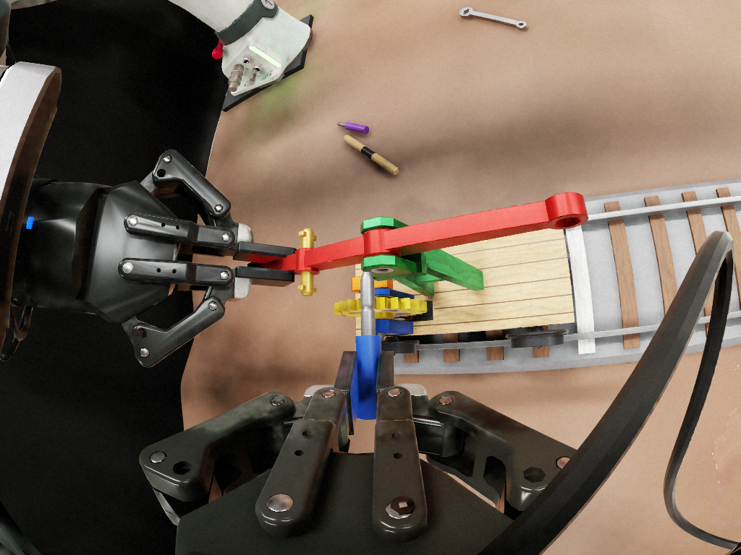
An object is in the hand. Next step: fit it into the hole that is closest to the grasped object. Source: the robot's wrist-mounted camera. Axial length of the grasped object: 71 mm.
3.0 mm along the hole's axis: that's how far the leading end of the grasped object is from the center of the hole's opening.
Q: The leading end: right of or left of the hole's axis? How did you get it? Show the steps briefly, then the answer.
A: Leading end at (367, 272), hole at (382, 270)
Gap along the axis ≈ 3.0 mm
Pushed straight in, it lands at (367, 266)
Its miss has a component of 15.2 px left
Scale that way ≈ 1.95 px/mm
Offset = 15.2 / 1.95 = 7.8 mm
So: Left
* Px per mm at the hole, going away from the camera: 0.4
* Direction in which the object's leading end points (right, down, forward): [-0.02, -0.98, 0.21]
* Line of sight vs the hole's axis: 77°
